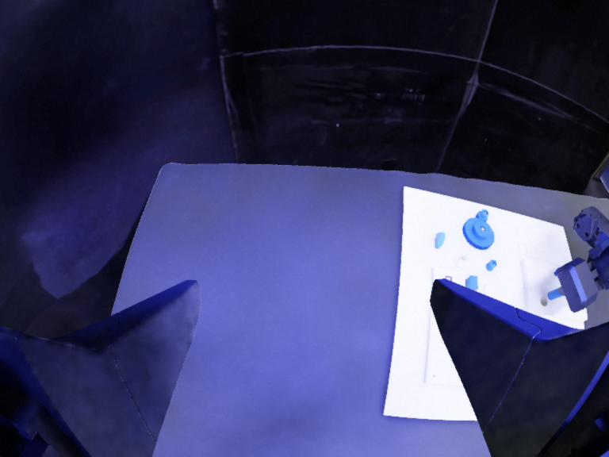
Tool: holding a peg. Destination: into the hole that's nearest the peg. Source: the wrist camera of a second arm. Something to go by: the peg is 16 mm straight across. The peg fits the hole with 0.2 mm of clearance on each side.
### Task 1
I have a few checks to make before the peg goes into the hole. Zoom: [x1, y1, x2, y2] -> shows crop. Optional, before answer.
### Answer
[500, 240, 600, 340]
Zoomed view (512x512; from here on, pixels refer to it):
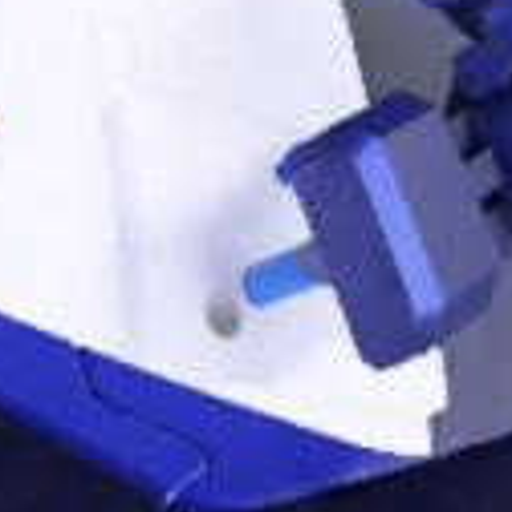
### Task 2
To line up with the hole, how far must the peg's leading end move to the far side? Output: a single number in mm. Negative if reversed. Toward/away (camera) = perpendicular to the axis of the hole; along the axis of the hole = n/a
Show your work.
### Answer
Leading end at (257, 286), hole at (223, 314)
Gap along the axis ≈ 10.5 mm
Pushed straight in, it lands at (238, 298)
Its miss has a component of 20.5 px to the far side
Scale that way ≈ 1.95 px/mm
Offset = 20.5 / 1.95 = 10.5 mm
So: -10.5
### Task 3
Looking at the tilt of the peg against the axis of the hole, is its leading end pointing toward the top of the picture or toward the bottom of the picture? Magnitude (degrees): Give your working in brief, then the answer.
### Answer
Leading end at (257, 286)
20 mm back along its center line: (298, 269)
If it were straight, that would be at (294, 260)
The difference has a component of 9.9 px toward the bottom of the picture
At about 3.0 px/mm, that's 9.9 / 3.0 = 3.3 mm
Its tail end leans asin(3.3 / 20) = 9° that way, so its leading end points toward the top of the picture
So: 9° up
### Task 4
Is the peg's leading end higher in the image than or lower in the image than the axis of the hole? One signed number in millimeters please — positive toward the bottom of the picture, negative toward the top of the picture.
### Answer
-1.8
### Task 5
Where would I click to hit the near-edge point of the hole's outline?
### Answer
(209, 324)
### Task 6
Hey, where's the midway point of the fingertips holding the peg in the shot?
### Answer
(317, 261)
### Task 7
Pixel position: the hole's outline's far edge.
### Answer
(237, 305)
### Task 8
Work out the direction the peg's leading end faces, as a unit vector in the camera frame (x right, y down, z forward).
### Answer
[-0.05, 0.42, 0.91]
